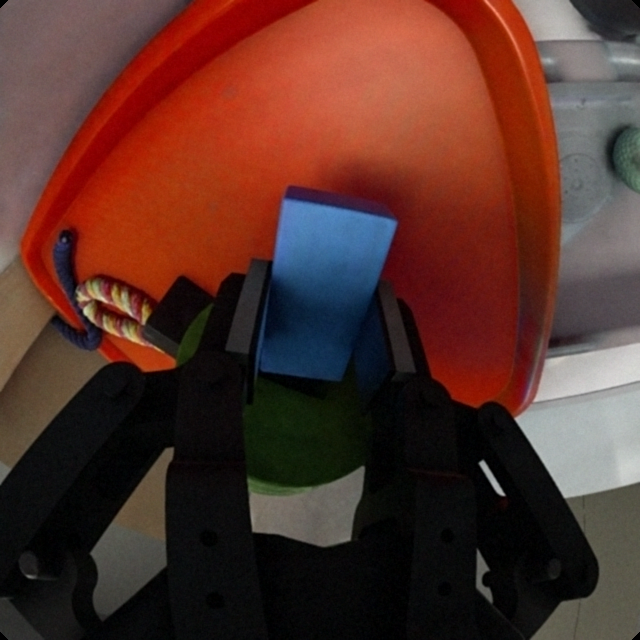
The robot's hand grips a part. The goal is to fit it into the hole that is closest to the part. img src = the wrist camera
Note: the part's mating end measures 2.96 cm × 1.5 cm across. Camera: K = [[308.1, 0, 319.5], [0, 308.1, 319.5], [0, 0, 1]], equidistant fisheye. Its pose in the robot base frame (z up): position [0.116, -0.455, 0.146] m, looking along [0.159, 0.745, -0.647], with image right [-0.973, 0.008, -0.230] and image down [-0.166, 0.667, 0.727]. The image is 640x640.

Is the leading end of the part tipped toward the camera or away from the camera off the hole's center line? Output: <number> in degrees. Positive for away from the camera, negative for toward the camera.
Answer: -13
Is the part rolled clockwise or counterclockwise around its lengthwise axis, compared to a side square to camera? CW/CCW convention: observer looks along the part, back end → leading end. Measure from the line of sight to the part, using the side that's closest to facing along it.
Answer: counterclockwise
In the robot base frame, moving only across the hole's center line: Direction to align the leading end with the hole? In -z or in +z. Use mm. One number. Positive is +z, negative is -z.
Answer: -2
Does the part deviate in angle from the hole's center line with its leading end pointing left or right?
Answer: right
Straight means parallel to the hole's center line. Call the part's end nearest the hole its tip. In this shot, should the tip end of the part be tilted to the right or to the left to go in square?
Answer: It should be tilted to the left.
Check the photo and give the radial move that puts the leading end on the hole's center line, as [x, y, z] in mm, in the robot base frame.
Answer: [1.7, -0.5, -2.0]
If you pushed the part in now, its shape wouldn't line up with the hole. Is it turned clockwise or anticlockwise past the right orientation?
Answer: It's turned anticlockwise past it.
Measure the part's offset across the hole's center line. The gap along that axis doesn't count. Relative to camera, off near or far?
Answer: Near
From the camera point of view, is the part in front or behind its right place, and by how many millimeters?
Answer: In front, 2 mm
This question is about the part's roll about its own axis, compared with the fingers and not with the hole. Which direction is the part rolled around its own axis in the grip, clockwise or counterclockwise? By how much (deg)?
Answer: clockwise, 2°
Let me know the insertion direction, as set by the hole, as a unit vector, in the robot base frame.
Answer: [0.29, 0.96, 0.00]
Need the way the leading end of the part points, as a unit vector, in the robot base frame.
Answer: [0.16, 0.96, 0.23]
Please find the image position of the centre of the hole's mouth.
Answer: (292, 369)
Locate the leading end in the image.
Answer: (301, 363)
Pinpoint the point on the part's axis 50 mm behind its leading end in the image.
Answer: (330, 236)
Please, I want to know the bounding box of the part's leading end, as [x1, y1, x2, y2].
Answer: [258, 343, 340, 383]
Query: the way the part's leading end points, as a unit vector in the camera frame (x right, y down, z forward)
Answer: [-0.20, 0.78, 0.59]
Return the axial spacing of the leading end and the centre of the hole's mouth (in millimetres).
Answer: 10 mm
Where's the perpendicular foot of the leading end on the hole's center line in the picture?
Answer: (298, 357)
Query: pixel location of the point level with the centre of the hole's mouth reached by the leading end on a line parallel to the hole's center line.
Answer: (295, 374)
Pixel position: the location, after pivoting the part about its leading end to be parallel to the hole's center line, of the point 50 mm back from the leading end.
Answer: (347, 264)
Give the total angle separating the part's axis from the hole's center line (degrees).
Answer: 15°
